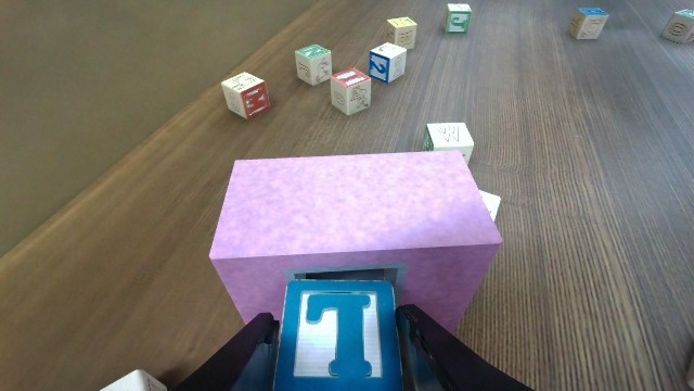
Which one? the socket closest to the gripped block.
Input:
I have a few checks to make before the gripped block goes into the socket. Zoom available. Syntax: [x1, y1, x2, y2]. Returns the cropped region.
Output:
[250, 181, 460, 391]
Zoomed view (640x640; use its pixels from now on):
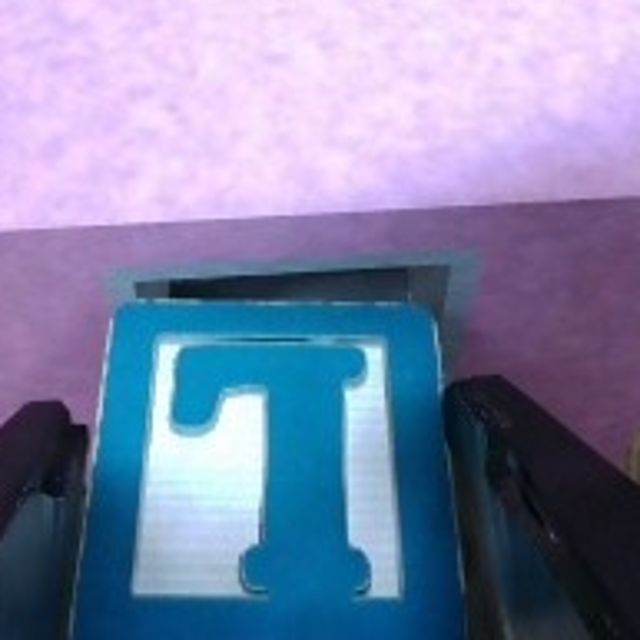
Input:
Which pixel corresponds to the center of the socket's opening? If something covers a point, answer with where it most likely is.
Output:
[294, 348]
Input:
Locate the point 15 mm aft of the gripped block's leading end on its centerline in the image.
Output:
[269, 521]
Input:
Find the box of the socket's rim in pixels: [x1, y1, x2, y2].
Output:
[132, 263, 451, 419]
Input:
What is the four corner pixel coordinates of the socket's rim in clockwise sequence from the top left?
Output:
[132, 281], [451, 263], [426, 403], [164, 419]
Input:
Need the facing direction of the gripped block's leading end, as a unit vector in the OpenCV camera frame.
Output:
[0.00, -0.72, 0.69]
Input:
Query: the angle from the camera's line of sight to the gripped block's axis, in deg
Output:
64
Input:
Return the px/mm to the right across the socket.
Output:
9.2
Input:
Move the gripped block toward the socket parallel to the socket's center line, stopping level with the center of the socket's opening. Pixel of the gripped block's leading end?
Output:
[270, 340]
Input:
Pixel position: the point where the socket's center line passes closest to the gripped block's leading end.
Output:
[296, 379]
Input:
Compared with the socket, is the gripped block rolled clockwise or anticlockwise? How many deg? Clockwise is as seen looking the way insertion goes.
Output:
2° clockwise
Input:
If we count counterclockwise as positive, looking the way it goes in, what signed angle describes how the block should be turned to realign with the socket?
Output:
2°
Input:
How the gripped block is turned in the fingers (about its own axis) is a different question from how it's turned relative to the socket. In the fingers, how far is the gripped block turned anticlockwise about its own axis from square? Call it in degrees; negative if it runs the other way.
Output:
-2
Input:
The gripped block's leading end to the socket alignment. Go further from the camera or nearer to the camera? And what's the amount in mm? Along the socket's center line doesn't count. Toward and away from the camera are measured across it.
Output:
2.2 mm further
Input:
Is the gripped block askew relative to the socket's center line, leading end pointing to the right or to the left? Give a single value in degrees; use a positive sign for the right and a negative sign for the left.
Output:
3
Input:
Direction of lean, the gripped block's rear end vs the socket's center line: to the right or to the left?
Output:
Left
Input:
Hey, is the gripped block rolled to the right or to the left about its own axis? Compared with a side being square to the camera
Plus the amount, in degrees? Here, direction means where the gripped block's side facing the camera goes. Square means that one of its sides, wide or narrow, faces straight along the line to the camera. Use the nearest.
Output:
0°
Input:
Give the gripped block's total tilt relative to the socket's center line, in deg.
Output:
3
